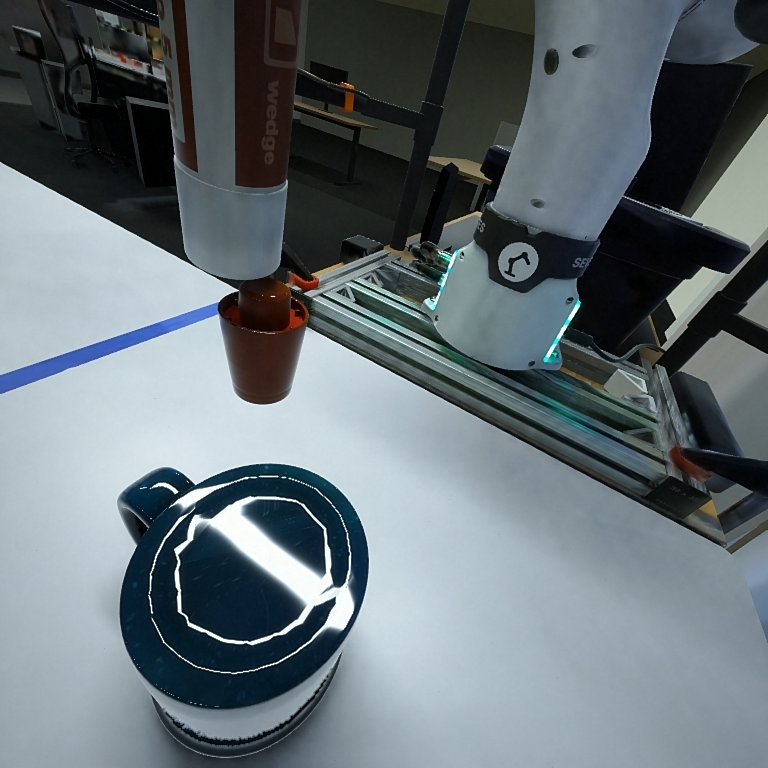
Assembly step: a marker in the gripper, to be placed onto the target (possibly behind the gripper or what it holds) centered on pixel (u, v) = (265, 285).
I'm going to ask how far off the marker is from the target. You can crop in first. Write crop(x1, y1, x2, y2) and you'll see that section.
crop(0, 0, 390, 390)
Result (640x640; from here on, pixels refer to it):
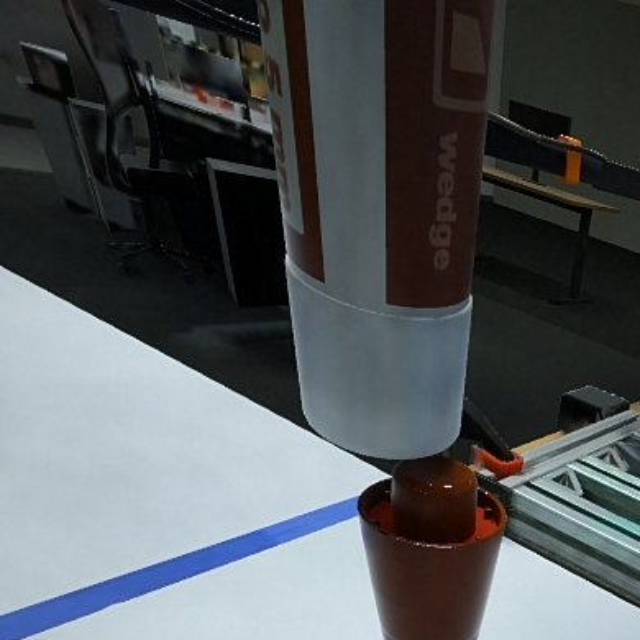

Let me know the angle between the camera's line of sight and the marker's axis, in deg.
58 degrees

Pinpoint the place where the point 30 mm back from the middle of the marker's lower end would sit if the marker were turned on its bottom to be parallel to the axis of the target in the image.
(375, 102)

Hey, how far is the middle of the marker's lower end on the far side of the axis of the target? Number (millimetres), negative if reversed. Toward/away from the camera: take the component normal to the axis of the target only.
+5.1

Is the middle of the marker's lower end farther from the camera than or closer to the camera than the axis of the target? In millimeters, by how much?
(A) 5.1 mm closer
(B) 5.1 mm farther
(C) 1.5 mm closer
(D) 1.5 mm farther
B

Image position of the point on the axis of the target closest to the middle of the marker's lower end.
(436, 439)

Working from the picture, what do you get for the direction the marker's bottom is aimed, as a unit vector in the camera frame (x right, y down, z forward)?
[-0.30, 0.63, 0.71]

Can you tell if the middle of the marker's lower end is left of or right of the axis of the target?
left

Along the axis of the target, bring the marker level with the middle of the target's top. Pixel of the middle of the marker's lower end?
(386, 447)

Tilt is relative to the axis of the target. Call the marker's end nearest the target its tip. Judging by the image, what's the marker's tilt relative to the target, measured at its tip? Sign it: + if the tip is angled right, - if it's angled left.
-2°

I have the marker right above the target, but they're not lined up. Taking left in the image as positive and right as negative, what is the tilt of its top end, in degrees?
-2°

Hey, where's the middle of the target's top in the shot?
(435, 469)

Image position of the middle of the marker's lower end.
(385, 417)

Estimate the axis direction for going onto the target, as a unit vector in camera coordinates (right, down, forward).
[-0.23, 0.76, 0.61]

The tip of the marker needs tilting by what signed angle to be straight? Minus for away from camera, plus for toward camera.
+10°
